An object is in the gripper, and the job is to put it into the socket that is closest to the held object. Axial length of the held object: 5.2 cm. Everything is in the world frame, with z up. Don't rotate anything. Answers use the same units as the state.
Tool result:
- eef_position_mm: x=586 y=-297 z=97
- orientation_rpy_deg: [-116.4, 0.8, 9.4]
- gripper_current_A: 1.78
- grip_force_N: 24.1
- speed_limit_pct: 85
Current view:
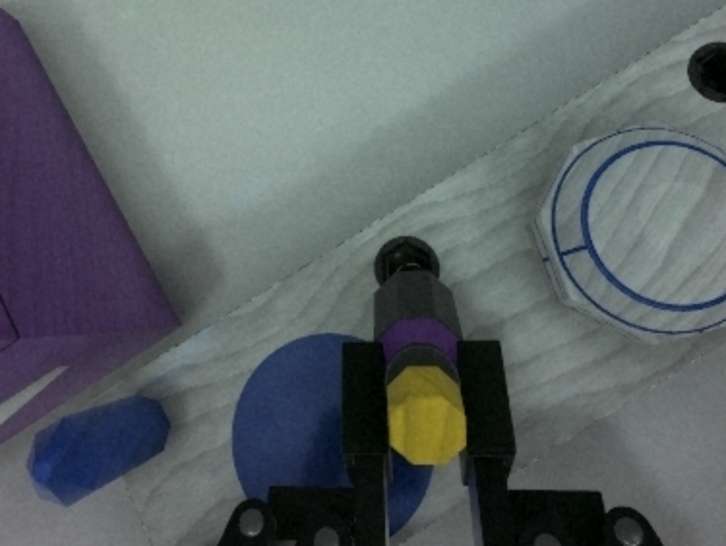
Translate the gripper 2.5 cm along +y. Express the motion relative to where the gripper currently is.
x=0 y=25 z=0
